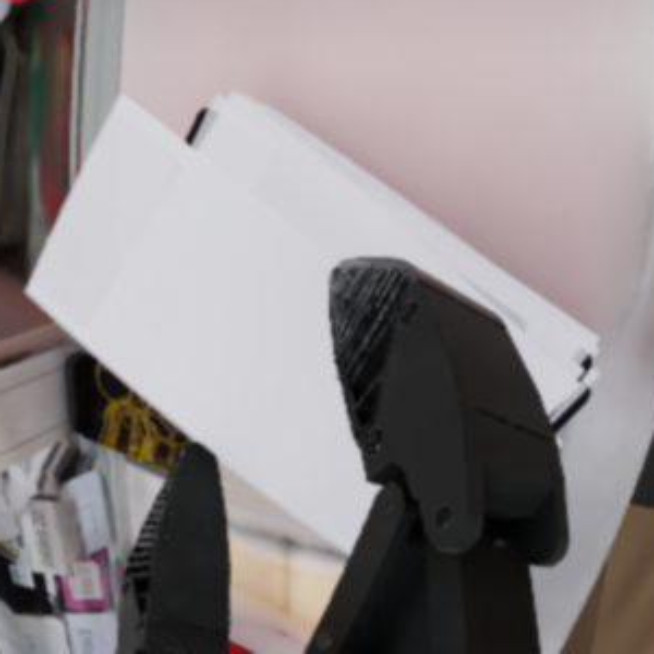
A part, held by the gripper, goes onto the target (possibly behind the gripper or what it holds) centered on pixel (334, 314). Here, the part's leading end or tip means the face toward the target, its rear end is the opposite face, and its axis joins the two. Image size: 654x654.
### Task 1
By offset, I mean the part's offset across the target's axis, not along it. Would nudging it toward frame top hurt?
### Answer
No
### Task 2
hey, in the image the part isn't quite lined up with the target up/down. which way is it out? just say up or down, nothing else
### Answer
down
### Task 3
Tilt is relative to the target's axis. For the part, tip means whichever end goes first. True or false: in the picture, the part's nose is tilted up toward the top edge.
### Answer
True
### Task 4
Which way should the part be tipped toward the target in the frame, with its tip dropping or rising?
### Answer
dropping
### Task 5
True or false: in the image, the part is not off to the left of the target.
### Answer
False
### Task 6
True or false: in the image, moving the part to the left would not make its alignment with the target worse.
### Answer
False
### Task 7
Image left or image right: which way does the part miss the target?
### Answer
Image left
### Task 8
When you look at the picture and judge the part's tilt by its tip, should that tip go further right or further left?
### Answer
The tip should go further right.
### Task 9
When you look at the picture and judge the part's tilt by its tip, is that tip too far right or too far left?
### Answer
The tip is too far left.
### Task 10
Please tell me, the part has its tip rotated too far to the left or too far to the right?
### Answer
Too far to the left.
